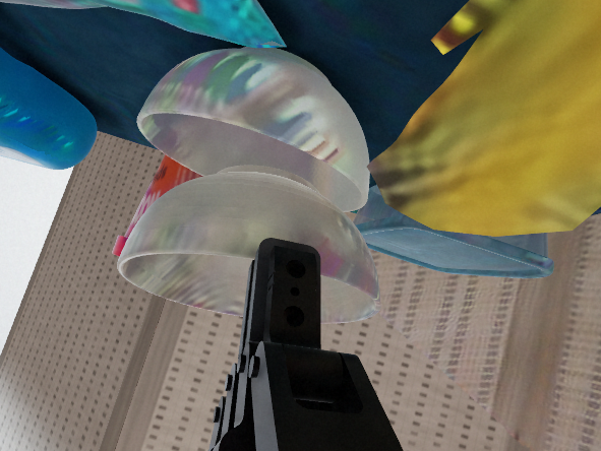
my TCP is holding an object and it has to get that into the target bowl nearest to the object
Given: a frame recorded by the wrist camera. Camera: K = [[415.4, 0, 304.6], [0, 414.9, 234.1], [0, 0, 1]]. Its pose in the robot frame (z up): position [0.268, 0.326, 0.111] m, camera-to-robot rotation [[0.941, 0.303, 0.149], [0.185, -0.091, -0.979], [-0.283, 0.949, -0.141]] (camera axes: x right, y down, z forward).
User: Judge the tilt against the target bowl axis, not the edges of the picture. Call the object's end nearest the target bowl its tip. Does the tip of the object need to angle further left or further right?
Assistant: Further right

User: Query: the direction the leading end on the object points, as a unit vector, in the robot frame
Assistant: [-0.09, -0.26, -0.96]

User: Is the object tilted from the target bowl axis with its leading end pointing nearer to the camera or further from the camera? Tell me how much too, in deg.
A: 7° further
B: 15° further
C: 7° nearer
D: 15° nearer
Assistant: B

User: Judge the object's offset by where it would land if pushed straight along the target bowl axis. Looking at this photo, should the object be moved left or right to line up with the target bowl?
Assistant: It should be moved left.

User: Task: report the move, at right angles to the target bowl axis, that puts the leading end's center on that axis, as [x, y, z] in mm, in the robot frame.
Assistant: [-10.5, -1.9, 0.0]

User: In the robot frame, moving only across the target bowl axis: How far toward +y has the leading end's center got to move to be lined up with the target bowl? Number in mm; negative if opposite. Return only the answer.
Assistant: -2

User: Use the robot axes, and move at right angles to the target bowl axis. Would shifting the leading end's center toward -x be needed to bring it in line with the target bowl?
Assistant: Yes

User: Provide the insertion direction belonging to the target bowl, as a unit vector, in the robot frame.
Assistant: [0.00, 0.00, -1.00]
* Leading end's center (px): [268, 192]
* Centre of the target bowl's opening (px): [254, 170]
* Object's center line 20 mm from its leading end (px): [262, 227]
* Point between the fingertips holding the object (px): [283, 271]
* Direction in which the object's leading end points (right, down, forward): [0.14, -0.92, 0.38]
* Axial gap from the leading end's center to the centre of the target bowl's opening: 9 mm
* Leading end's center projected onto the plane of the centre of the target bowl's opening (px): [274, 176]
